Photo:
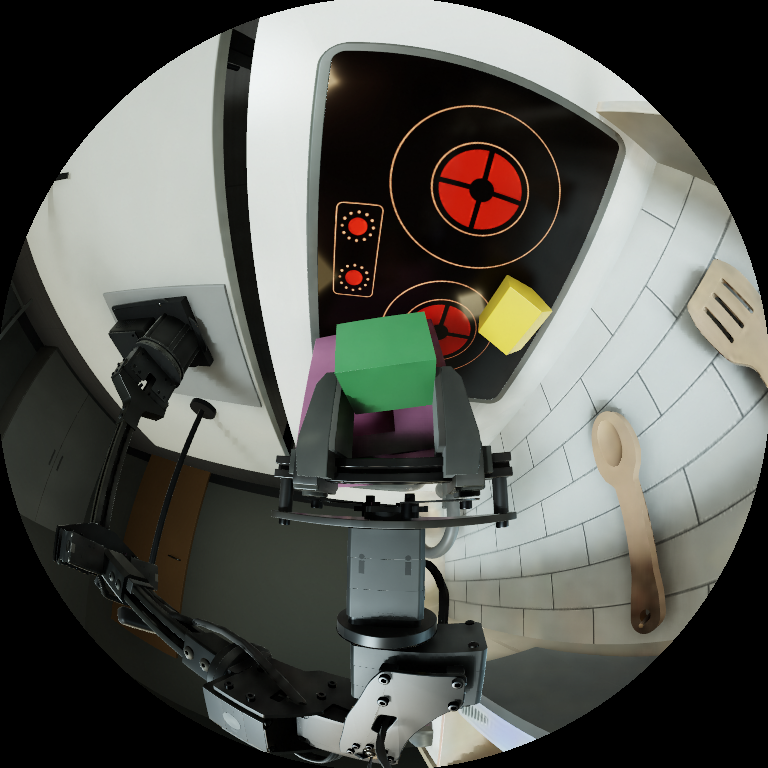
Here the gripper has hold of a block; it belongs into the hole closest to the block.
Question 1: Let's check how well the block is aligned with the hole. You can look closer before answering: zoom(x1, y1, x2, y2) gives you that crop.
zoom(300, 230, 550, 480)
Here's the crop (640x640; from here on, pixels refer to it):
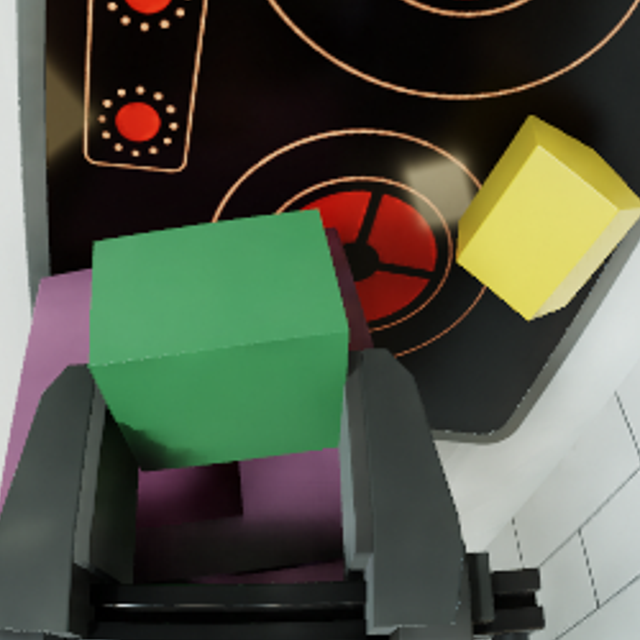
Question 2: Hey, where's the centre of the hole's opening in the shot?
(141, 468)
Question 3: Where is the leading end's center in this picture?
(235, 402)
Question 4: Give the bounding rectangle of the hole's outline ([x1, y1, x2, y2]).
[44, 401, 243, 539]
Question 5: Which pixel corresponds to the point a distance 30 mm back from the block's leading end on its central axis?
(216, 307)
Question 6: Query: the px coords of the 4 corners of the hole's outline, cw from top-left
(56, 428), (233, 401), (243, 515), (44, 539)
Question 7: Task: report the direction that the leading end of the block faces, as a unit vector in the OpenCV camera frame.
[0.13, 0.52, 0.84]
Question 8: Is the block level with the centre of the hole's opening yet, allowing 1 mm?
no
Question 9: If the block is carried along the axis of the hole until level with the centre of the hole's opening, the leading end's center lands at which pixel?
(245, 448)
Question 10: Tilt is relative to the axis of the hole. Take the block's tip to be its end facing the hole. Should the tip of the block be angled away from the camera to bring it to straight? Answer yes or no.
no
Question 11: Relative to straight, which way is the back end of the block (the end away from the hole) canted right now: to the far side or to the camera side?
Camera side
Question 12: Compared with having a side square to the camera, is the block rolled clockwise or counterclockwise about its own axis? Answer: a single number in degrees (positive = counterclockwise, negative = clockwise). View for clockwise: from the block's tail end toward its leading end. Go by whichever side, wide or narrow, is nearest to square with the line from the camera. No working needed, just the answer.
-4.3
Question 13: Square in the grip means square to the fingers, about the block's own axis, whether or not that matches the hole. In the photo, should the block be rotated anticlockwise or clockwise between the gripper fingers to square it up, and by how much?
It should be rotated 5.9° clockwise between the fingers.
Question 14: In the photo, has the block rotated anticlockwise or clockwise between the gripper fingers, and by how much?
It has rotated 5.9° anticlockwise between the fingers.
